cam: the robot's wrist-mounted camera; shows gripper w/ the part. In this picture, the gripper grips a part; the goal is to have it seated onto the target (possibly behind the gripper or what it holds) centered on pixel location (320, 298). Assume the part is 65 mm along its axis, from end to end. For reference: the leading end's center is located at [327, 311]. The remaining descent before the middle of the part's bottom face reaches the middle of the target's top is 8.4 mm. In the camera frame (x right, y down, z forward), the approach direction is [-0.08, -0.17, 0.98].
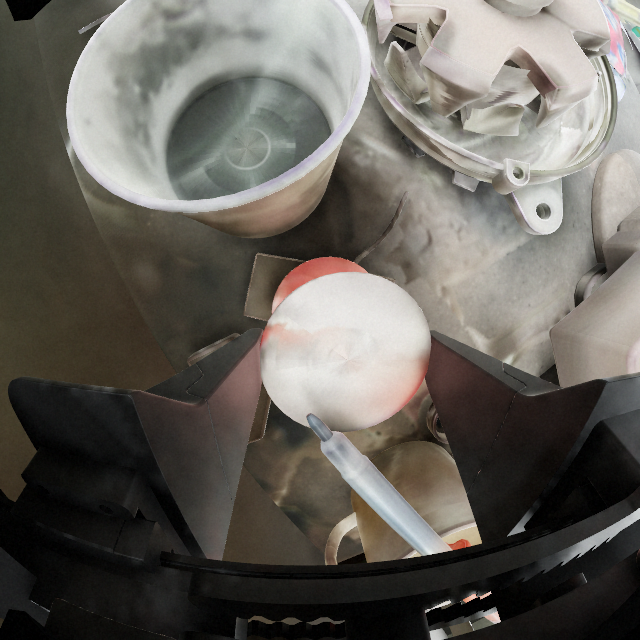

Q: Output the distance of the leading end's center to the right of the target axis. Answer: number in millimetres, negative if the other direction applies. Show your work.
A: Leading end at [327, 311], target at [320, 298]
Gap along the axis ≈ 8.4 mm
Pushed straight on, it lands at [326, 309]
Its miss has a component of 6.0 px to the right
Scale that way ≈ 1.88 px/mm
Offset = 6.0 / 1.88 = 3.2 mm
So: +3.2
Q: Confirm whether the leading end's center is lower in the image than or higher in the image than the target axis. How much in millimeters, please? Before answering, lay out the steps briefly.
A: Leading end at [327, 311], target at [320, 298]
Gap along the axis ≈ 8.4 mm
Pushed straight on, it lands at [326, 309]
Its miss has a component of 11.0 px toward the bottom of the picture
Scale that way ≈ 1.87 px/mm
Offset = 11.0 / 1.87 = 5.9 mm
So: 5.9 mm lower
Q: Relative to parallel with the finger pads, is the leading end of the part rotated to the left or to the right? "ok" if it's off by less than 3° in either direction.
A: ok
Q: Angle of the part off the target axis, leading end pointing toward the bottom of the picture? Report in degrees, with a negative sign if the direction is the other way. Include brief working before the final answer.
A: Leading end at [327, 311]
50 mm back along its center line: [339, 344]
If it were straight, that would be at [341, 331]
The difference has a component of 12.8 px toward the bottom of the picture
At about 2.73 px/mm, that's 12.8 / 2.73 = 4.7 mm
Its tail end leans asin(4.7 / 50) = 5° that way, so its leading end points toward the top of the picture
So: -5
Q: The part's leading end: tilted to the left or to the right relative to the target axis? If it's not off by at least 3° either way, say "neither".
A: neither
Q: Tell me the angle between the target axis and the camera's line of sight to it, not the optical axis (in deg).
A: 8
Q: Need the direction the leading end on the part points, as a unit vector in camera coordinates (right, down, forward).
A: [-0.06, -0.26, 0.96]
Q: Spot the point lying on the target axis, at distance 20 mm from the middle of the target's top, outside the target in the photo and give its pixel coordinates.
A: [323, 302]
